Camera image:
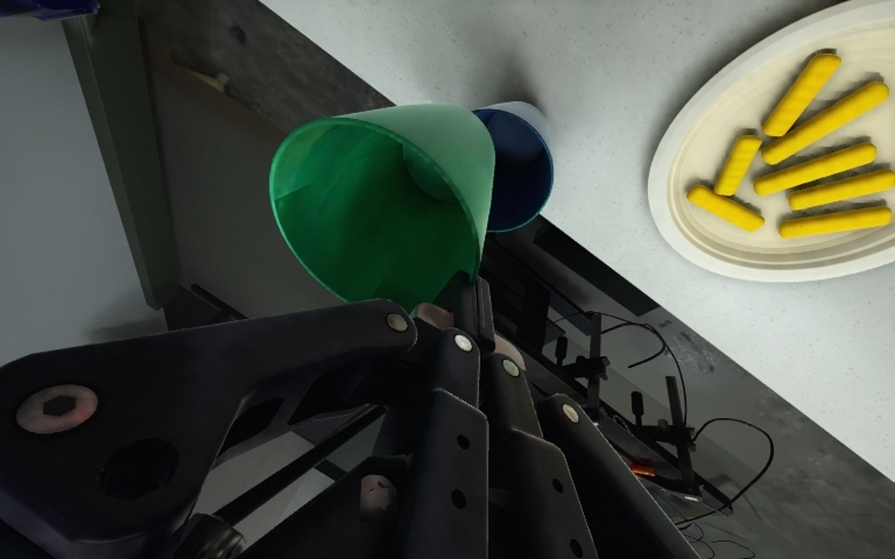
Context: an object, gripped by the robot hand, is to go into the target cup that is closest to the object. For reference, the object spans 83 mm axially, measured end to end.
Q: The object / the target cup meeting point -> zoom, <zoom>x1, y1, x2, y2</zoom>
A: <zoom>300, 0, 700, 400</zoom>
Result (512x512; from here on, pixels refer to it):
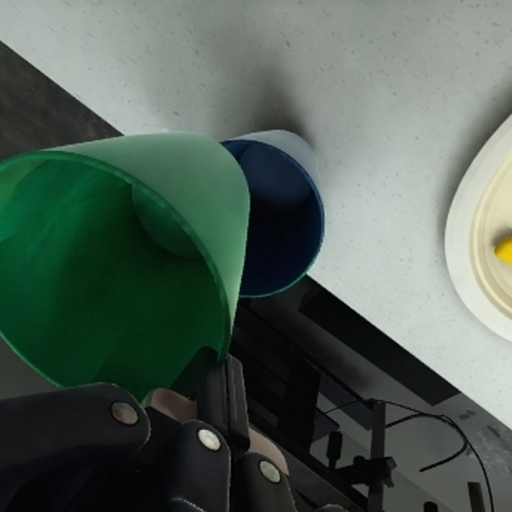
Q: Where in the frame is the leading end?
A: [188, 200]
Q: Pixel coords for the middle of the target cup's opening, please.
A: [241, 227]
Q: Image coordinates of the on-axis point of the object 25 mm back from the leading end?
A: [166, 224]
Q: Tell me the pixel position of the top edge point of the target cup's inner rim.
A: [247, 143]
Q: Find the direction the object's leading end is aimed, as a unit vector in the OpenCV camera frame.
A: [0.32, -0.61, 0.72]
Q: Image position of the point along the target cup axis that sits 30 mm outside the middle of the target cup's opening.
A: [223, 254]
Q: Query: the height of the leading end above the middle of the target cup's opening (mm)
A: 33
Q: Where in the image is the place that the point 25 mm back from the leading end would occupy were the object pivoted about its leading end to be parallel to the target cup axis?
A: [164, 224]
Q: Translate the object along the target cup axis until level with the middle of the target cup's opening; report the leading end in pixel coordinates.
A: [213, 174]
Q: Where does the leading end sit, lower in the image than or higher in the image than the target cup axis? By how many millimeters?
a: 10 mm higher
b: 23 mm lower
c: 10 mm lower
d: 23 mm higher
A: d
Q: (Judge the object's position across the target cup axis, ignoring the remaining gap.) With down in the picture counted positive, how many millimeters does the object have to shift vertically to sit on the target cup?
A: 23 mm
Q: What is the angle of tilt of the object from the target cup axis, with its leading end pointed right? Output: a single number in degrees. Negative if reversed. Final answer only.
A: -2
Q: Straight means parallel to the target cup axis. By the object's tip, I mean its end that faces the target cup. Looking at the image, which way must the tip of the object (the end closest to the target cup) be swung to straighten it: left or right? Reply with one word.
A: right
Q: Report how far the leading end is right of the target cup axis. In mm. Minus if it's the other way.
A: -15
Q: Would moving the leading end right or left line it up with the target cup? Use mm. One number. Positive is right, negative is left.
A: 15
